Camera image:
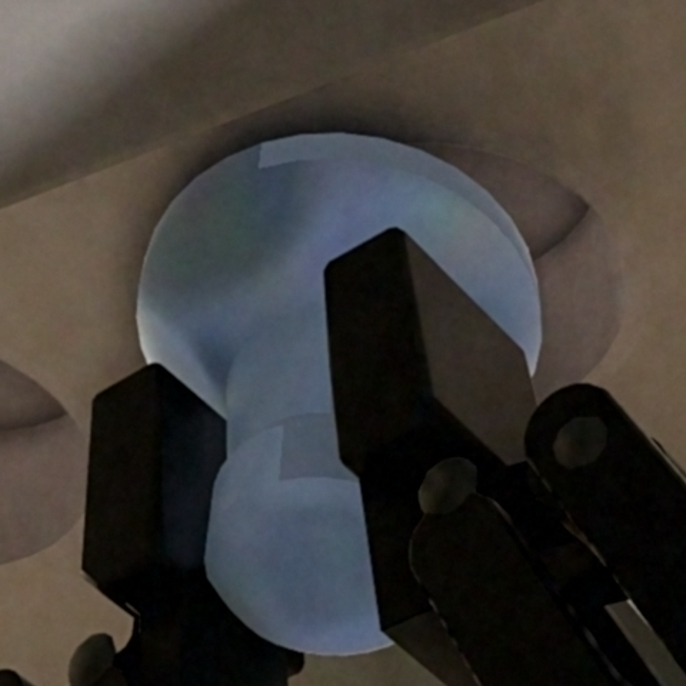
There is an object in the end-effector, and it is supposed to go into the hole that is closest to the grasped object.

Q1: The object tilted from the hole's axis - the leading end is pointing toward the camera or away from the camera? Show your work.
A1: If it were straight, the object would be seen about 44° from end-on
It's seen about 37° from end-on
Its tail end leans 44 - 37 = 7° toward the camera, so its leading end points away from the camera
Answer: Away
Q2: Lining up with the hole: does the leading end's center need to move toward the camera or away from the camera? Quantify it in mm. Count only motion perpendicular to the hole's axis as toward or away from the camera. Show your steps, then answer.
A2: Leading end at (336, 300), hole at (426, 294)
Gap along the axis ≈ 4.7 mm
Pushed straight in, it lands at (338, 264)
Its miss has a component of 27.0 px toward the camera
Scale that way ≈ 8.04 px/mm
Offset = 27.0 / 8.04 = 3.4 mm
Answer: Away, 3.4 mm
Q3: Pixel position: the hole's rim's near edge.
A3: (430, 141)
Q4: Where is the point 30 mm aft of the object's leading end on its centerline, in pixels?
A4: (325, 548)
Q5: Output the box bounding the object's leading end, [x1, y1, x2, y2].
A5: [142, 133, 537, 451]
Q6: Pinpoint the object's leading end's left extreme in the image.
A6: (142, 293)
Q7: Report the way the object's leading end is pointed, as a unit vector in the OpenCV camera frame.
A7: [0.14, -0.45, 0.88]
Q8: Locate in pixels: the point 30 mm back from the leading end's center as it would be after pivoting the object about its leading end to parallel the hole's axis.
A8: (325, 580)
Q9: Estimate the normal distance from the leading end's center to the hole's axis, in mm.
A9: 8.7 mm
